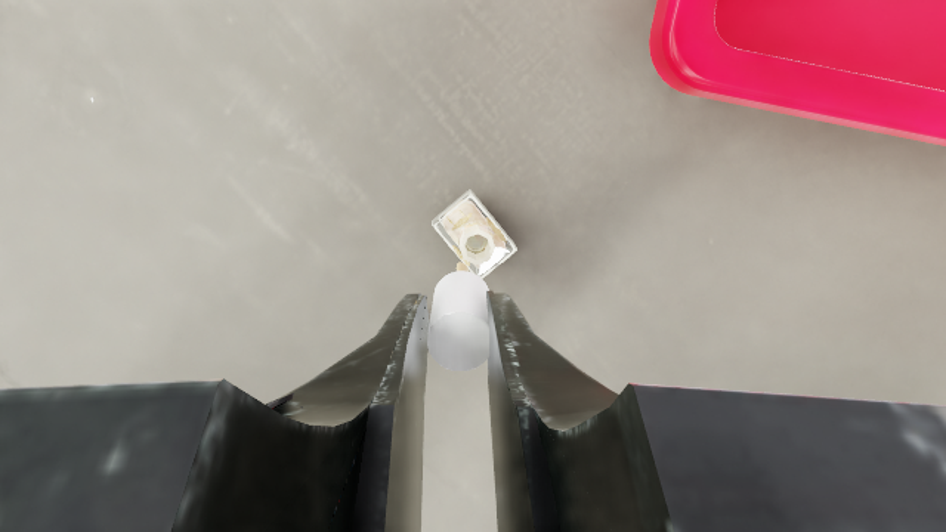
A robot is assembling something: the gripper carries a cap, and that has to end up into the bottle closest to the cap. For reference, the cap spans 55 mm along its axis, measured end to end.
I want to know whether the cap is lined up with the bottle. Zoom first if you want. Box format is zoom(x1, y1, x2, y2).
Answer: zoom(400, 200, 550, 350)
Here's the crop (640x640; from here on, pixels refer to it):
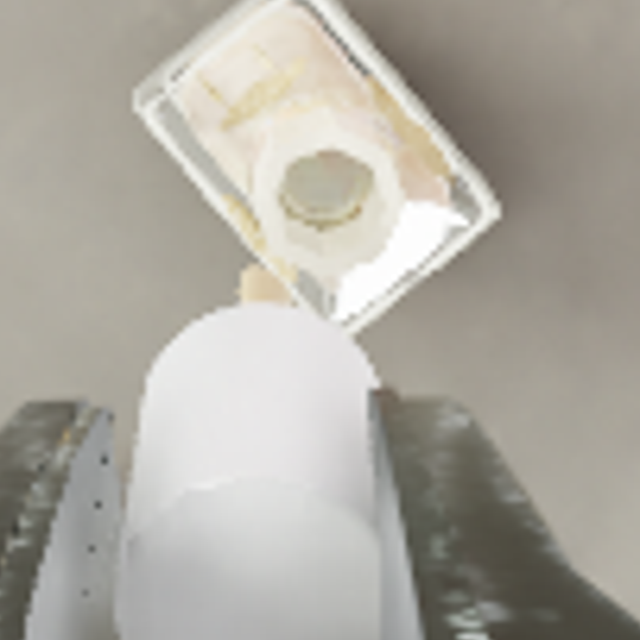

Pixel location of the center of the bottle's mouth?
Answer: (329, 203)

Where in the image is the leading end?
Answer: (267, 281)

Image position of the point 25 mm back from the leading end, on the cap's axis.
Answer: (263, 403)

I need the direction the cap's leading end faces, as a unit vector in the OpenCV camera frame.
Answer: [-0.01, -0.31, 0.95]

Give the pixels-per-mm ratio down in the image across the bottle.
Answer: 13.5

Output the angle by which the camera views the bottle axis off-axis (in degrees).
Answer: 7

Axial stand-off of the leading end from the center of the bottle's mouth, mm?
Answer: Hard to tell when looking along the axis: roughly 0 to 14 mm. A look from the side would settle it.

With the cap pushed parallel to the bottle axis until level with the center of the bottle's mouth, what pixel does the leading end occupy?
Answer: (267, 279)

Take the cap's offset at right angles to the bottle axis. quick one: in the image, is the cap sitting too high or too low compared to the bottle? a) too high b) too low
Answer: b

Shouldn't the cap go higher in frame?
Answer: Yes

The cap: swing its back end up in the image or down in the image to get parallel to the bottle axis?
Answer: up

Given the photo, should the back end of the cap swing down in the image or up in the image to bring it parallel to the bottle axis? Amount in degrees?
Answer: 9 deg up

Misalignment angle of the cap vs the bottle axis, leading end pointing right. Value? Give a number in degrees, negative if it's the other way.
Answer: 1

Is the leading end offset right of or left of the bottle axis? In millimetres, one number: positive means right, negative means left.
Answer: -4.5

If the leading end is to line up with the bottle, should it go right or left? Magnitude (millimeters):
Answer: 4.5 mm right
